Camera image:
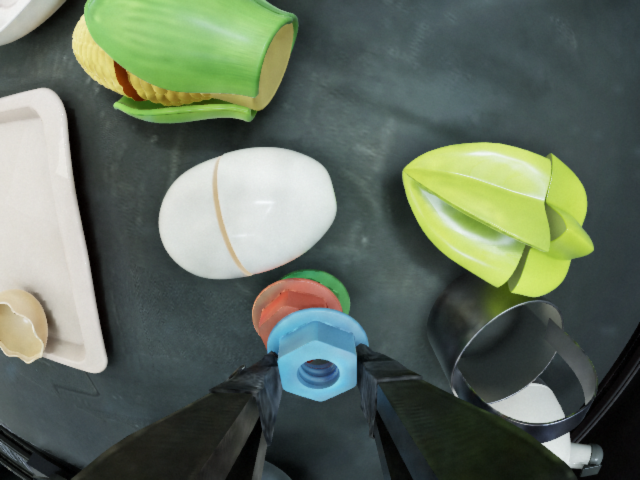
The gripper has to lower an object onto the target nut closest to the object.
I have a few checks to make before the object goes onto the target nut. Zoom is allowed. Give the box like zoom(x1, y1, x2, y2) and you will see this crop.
zoom(200, 200, 420, 420)
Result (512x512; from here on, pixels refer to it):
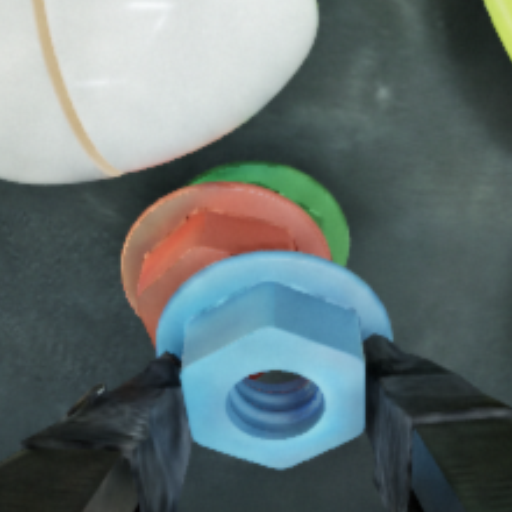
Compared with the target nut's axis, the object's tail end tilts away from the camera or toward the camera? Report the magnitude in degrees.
1 deg toward
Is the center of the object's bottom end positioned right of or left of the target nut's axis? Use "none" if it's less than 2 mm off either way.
right
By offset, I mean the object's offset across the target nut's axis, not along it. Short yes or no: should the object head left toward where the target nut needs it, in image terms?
Yes
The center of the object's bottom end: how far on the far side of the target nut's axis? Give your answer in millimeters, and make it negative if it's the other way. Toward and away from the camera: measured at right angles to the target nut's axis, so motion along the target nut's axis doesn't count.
2.2
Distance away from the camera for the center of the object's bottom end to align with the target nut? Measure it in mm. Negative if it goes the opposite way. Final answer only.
-2.2
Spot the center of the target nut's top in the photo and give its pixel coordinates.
(224, 321)
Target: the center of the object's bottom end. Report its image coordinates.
(274, 345)
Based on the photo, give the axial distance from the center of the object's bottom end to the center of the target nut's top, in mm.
2.6
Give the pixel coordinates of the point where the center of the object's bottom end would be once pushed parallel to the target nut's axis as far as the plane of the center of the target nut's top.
(273, 334)
